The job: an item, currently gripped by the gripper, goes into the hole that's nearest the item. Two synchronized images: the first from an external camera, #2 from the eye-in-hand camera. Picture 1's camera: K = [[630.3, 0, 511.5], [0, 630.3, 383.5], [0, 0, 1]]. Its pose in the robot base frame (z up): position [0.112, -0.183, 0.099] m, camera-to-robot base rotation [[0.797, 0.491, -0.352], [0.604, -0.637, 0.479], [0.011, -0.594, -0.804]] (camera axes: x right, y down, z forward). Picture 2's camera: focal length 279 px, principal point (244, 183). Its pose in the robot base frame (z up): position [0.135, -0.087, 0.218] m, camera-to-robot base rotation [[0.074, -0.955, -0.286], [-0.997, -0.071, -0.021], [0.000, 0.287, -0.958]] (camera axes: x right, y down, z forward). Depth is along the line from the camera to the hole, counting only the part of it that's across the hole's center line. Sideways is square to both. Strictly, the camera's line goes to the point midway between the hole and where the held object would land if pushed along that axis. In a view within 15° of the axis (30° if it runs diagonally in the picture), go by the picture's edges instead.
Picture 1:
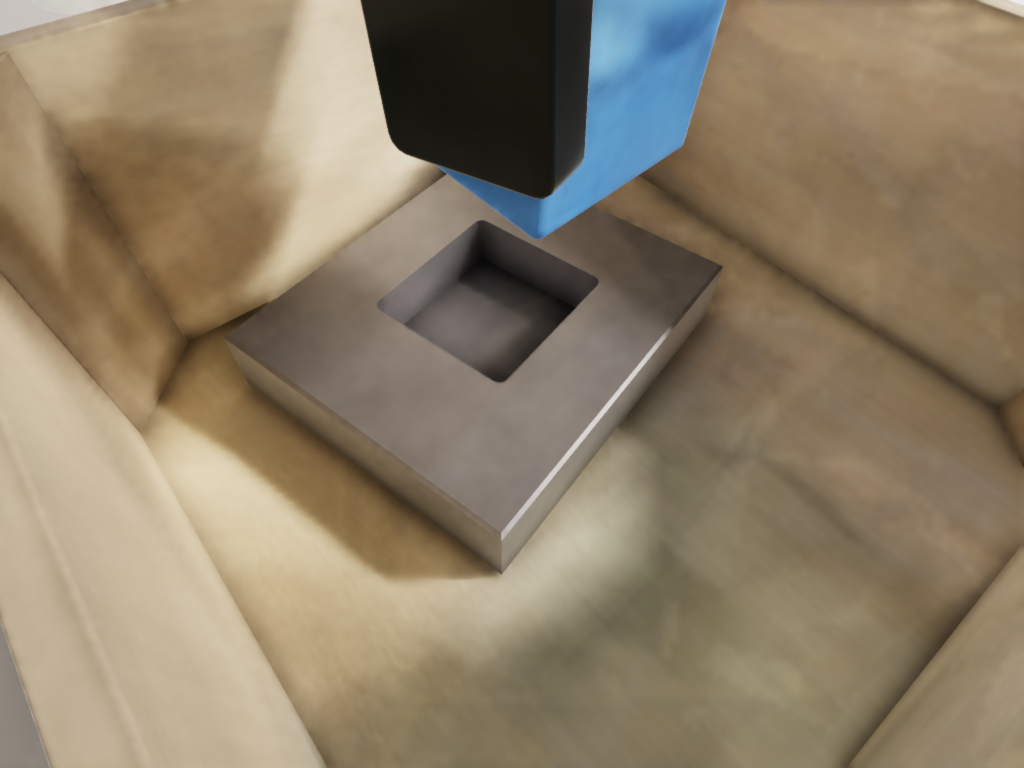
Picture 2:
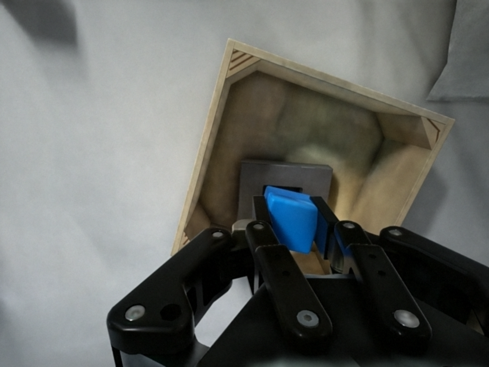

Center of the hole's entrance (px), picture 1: (489, 292)
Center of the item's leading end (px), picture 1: (541, 144)
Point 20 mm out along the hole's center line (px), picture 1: (487, 200)
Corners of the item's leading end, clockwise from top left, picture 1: (395, 140), (545, 64), (685, 149), (536, 248)
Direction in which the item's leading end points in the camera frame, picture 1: [-0.03, 0.55, 0.83]
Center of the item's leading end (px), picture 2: (282, 210)
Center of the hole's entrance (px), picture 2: (281, 203)
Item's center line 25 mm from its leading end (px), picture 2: (290, 224)
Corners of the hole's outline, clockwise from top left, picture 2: (263, 184), (303, 187), (298, 222), (259, 219)
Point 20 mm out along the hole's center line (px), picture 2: (284, 214)
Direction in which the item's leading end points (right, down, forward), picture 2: [-0.03, -0.24, 0.97]
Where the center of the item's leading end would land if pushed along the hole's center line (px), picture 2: (277, 194)
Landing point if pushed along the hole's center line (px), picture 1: (533, 299)
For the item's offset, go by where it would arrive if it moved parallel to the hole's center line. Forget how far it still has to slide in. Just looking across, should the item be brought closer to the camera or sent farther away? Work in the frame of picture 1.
farther away
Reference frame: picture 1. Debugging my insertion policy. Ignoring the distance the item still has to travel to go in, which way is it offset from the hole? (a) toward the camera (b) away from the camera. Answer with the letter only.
a
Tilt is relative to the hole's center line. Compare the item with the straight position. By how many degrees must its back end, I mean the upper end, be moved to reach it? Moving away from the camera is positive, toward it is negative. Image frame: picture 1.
+3°
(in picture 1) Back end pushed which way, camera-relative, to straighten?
Away from the camera.
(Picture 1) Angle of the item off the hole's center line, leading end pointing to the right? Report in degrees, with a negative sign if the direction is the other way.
-1
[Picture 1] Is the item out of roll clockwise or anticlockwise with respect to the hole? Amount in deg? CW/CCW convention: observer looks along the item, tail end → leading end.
Clockwise, 9°
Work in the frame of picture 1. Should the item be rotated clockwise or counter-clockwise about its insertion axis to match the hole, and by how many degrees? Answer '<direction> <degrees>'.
counter-clockwise 9
